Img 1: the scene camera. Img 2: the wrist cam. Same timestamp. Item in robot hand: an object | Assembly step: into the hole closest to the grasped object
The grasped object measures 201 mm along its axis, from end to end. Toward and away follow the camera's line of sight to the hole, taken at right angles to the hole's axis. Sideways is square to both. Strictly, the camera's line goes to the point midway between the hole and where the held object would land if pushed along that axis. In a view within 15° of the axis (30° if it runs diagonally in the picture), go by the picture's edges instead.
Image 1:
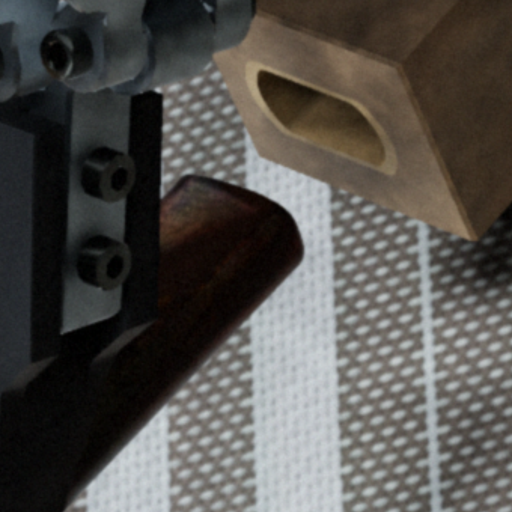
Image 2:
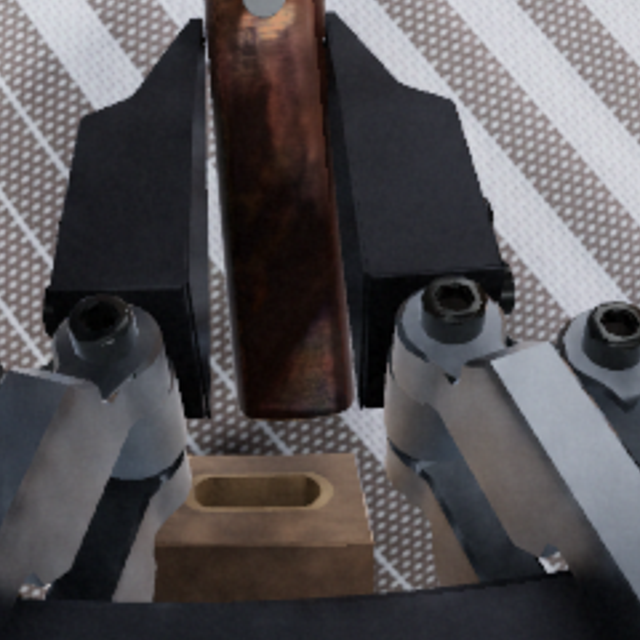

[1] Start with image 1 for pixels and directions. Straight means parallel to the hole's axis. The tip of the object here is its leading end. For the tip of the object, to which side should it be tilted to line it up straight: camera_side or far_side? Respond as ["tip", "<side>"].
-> ["tip", "camera_side"]
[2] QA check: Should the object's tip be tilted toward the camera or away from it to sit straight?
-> The tip should be tilted 6° toward the camera.
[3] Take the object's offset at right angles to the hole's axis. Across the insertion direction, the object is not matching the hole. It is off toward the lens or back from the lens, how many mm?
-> Back from the lens, 10.5 mm.
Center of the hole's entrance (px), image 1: (320, 117)
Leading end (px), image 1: (253, 207)
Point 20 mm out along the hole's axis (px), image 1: (211, 238)
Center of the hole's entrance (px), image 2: (256, 491)
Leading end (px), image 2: (297, 413)
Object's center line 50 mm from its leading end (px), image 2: (271, 92)
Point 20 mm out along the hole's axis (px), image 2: (252, 367)
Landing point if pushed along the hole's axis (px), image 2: (298, 466)
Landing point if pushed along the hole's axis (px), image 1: (303, 152)
